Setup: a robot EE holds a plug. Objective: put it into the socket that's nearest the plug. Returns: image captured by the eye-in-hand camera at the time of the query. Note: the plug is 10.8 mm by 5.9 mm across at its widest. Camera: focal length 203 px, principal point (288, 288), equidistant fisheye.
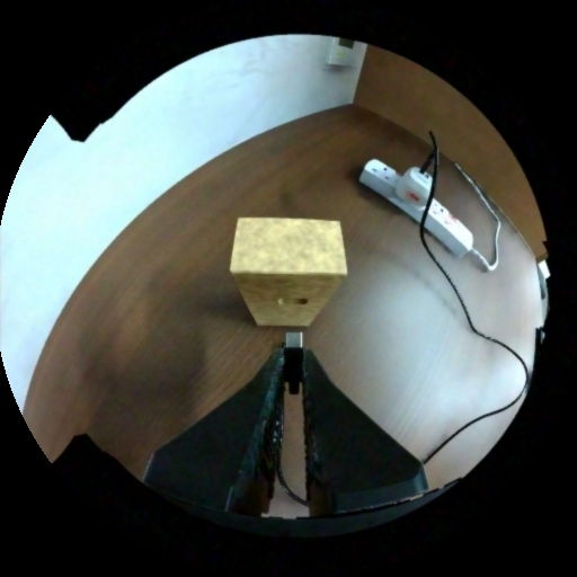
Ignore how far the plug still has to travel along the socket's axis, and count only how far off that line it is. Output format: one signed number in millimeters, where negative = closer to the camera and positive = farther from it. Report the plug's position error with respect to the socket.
-3.5

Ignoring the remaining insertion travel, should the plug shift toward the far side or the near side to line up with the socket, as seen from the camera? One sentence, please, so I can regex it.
It should shift toward the far side.

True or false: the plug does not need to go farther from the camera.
False

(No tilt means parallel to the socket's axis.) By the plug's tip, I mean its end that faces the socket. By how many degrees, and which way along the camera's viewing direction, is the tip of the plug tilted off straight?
6° toward the camera
